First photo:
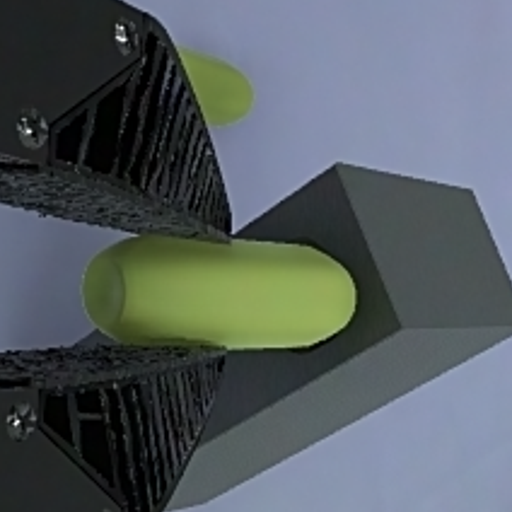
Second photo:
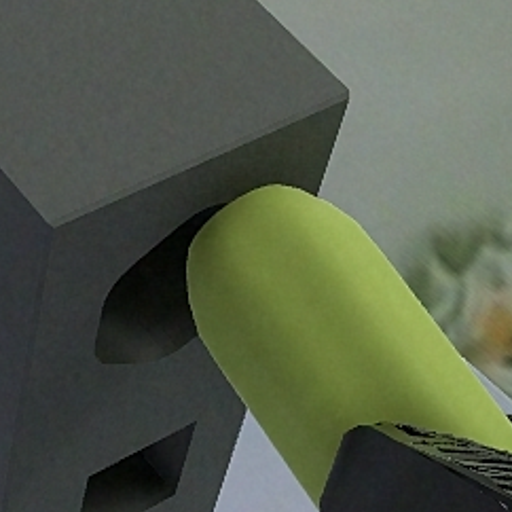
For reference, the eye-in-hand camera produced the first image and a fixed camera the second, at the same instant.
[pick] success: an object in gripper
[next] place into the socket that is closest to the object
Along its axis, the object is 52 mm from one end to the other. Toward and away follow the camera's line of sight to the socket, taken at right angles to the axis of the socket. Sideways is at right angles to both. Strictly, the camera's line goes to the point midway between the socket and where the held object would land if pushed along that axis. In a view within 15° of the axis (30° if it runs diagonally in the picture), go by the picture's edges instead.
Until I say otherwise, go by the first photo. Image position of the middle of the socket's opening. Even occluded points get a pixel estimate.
[301, 295]
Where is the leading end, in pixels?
[334, 297]
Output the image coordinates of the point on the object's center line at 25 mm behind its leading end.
[236, 294]
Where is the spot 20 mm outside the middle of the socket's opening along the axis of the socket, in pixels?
[232, 294]
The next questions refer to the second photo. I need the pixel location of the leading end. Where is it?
[238, 224]
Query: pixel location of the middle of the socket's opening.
[185, 285]
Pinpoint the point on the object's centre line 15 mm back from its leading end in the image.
[315, 330]
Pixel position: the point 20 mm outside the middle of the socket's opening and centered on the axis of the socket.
[297, 411]
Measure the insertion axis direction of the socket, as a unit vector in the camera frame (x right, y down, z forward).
[-0.56, -0.69, 0.46]
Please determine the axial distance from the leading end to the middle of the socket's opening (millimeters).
1 mm
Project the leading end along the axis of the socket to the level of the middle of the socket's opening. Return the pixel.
[232, 218]
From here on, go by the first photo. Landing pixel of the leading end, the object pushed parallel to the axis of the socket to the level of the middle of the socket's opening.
[337, 297]
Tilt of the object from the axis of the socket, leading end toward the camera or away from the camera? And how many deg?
Toward, 7°
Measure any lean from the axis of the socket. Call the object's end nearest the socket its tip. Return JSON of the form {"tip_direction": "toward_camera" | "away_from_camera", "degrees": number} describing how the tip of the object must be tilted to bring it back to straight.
{"tip_direction": "away_from_camera", "degrees": 7}
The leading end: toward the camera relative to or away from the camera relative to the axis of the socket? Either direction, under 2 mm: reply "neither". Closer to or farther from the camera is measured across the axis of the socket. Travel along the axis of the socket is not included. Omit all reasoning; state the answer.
Toward
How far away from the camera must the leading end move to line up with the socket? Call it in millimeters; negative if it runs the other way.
10
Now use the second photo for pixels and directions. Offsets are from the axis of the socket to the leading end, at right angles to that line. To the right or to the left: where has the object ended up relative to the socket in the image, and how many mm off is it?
To the right, 9 mm
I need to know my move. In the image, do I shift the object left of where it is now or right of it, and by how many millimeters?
Left of it, 9 mm
